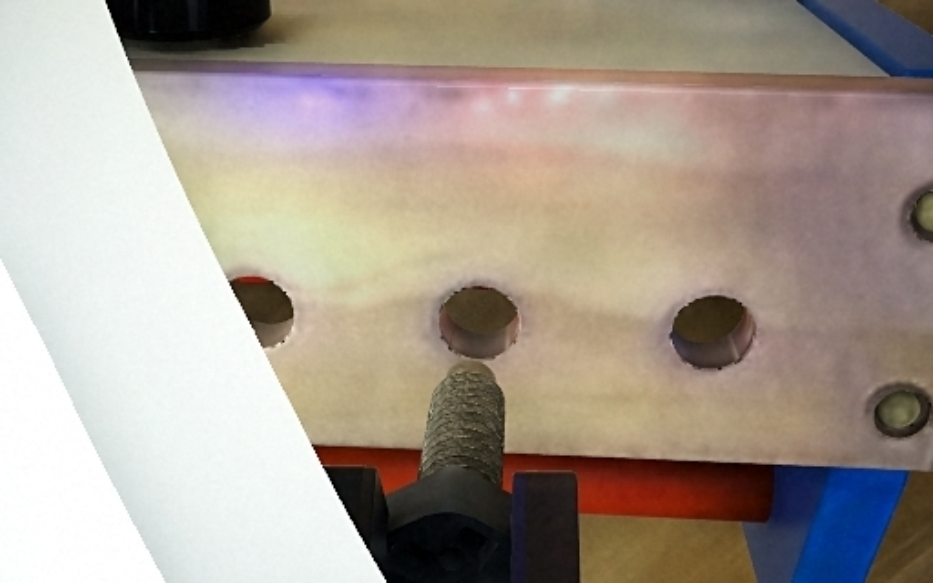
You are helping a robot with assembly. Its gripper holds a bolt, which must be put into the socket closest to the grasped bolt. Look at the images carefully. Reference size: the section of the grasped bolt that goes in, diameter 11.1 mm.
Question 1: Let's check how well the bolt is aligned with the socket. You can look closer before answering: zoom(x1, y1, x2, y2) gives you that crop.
zoom(350, 220, 660, 530)
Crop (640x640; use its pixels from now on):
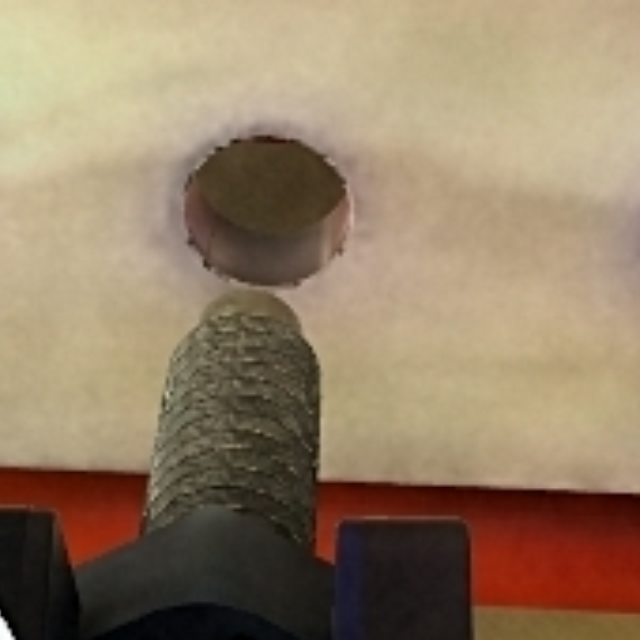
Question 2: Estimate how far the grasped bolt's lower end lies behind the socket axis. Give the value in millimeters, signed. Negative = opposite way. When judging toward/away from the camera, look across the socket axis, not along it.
0
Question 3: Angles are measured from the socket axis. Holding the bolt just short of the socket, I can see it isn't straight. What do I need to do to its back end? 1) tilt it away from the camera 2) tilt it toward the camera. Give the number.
1
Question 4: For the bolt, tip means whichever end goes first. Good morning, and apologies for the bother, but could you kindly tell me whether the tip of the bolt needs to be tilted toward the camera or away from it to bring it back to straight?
Toward
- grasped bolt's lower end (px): (249, 334)
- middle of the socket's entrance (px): (267, 214)
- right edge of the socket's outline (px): (350, 224)
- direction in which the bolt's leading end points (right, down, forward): [0.05, -0.37, 0.93]
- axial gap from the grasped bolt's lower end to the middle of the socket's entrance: 22 mm
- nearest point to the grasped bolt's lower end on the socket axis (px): (251, 339)
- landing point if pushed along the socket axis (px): (264, 209)
